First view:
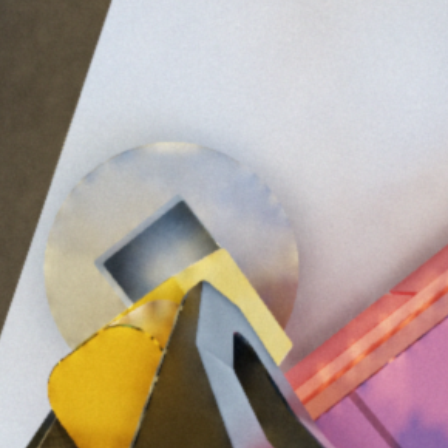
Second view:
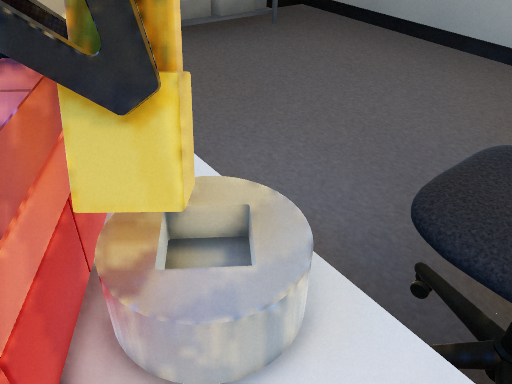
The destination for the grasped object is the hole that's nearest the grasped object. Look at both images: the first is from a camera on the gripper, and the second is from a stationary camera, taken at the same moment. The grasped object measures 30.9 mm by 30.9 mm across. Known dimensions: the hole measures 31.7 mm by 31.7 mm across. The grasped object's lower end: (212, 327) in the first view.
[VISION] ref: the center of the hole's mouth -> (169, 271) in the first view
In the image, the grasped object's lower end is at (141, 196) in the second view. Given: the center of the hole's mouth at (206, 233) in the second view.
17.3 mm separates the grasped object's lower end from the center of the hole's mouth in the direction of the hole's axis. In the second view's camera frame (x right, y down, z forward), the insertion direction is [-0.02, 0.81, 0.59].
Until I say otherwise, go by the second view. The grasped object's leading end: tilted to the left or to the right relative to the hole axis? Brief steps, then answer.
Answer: Leading end at (141, 196)
20 mm back along its center line: (135, 132)
If it were straight, that would be at (131, 140)
The difference has a component of 3.8 px to the right
At about 3.54 px/mm, that's 3.8 / 3.54 = 1.1 mm
Its back end leans asin(1.1 / 20) = 3° that way, so its leading end points to the left
Answer: left
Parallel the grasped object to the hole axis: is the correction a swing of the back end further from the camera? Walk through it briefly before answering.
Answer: If it were straight, the grasped object would be seen about 55° from end-on
It's seen about 74° from end-on
Its back end leans 74 - 55 = 19° further from the camera, so its leading end points nearer to the camera
Answer: no
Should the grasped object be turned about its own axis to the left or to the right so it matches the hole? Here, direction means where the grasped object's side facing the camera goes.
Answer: right
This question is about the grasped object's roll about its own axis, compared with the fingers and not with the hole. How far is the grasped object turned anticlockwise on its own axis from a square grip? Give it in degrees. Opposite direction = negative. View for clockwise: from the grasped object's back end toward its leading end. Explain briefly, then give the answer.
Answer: Across its leading end, its midline runs from (90, 197) to (190, 196)
Square in the fingers, that would run from (90, 197) to (190, 195)
So it's rolled about 1° clockwise
Answer: -1
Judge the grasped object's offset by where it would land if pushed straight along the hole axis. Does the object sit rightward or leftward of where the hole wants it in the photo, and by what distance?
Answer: Leftward, 19.5 mm
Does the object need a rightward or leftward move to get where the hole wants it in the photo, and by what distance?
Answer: Rightward, 19.5 mm
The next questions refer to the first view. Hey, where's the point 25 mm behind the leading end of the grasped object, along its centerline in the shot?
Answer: (180, 355)
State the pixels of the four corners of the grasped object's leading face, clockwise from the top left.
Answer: (135, 310), (223, 245), (294, 345), (202, 403)
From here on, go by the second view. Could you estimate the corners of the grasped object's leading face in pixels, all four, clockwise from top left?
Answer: (71, 213), (105, 184), (195, 183), (184, 212)
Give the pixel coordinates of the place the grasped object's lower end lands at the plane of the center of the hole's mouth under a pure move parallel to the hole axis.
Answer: (148, 237)
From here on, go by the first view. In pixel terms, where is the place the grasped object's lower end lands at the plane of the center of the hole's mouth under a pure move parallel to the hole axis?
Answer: (214, 323)
